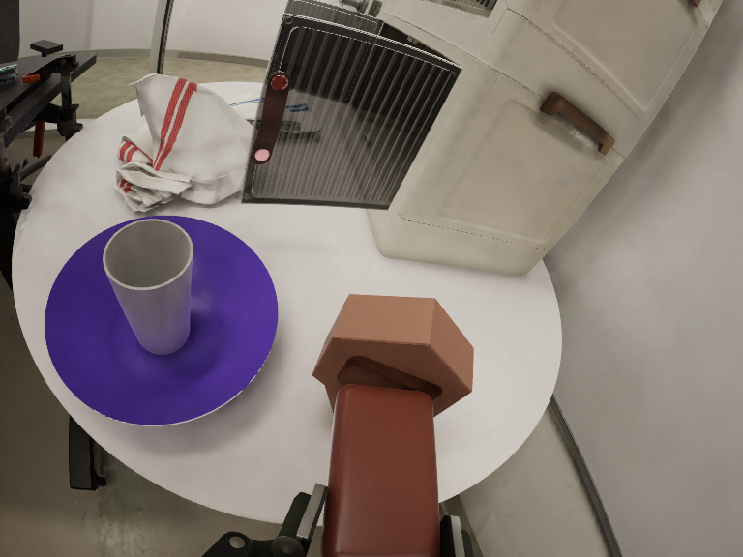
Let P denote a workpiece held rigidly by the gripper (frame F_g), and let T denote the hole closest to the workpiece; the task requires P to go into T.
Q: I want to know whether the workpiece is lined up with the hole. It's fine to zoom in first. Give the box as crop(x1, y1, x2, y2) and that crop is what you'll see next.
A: crop(240, 277, 520, 557)
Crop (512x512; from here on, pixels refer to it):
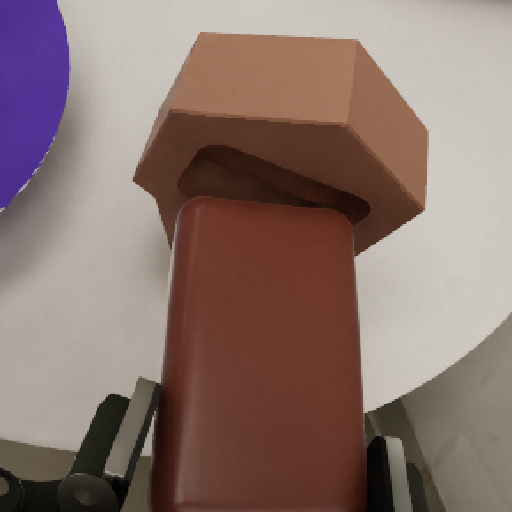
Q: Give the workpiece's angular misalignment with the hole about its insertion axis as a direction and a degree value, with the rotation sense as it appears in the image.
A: anticlockwise 12 deg
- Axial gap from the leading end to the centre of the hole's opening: 7.6 mm
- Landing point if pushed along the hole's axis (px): [265, 201]
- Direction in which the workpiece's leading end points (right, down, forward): [0.04, -0.66, 0.75]
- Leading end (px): [260, 220]
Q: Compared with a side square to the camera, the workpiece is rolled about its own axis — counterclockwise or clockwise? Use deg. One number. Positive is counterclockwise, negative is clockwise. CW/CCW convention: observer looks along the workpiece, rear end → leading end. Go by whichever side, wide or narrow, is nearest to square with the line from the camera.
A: -11
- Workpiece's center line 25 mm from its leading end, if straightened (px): [244, 288]
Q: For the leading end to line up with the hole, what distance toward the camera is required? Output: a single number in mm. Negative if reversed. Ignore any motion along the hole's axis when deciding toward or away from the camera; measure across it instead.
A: 1.9
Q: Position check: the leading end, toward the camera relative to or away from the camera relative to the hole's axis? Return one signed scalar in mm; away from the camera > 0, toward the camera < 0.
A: 1.9
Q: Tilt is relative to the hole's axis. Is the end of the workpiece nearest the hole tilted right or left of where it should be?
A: left
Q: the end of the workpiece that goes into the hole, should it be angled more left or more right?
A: right
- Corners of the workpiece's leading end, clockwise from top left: [192, 190], [344, 206], [320, 244], [183, 230]
